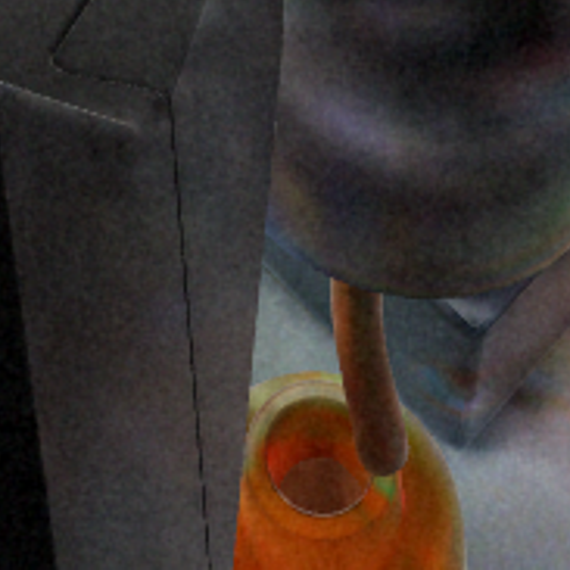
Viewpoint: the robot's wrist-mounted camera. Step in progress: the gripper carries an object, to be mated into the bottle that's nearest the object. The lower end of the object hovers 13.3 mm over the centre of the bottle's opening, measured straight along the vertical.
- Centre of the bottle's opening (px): x=320, y=454
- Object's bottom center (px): x=381, y=449
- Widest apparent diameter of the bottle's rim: 116 px
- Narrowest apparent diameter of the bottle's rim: 105 px
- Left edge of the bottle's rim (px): x=266, y=450
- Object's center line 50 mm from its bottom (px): x=388, y=271
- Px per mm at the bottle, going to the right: 7.4
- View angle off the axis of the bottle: 23 degrees
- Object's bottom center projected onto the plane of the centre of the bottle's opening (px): x=379, y=495
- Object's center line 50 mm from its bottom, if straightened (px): x=391, y=234
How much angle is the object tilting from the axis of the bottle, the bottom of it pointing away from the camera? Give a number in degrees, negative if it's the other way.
5
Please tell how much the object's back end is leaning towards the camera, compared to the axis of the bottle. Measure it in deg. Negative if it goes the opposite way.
5
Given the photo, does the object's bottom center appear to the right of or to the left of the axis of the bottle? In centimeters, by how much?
Right, 0.80 cm
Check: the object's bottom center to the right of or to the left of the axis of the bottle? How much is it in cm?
Right, 0.80 cm
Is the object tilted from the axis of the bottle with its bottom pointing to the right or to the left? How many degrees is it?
0 degrees
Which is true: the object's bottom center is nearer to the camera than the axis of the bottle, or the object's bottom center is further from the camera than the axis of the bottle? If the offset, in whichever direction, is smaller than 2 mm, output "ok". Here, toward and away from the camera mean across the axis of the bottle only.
Nearer
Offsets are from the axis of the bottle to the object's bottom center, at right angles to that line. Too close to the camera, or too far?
Too close.
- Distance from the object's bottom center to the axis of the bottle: 0.92 cm
